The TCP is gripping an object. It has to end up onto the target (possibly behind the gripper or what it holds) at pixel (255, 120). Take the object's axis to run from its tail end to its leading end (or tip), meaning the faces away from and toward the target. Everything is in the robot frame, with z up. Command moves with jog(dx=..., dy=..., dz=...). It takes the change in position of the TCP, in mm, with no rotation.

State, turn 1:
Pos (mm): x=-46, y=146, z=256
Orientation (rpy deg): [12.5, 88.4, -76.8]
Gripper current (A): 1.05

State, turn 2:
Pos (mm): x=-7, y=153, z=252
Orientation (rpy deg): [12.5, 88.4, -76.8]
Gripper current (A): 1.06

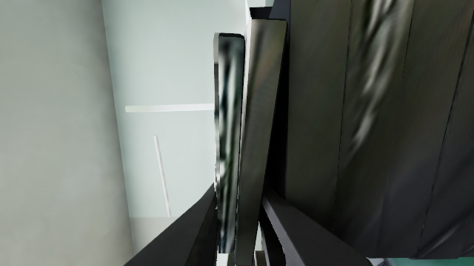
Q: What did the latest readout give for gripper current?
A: 1.06 A
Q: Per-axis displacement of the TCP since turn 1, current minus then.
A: x=39, y=7, z=-4
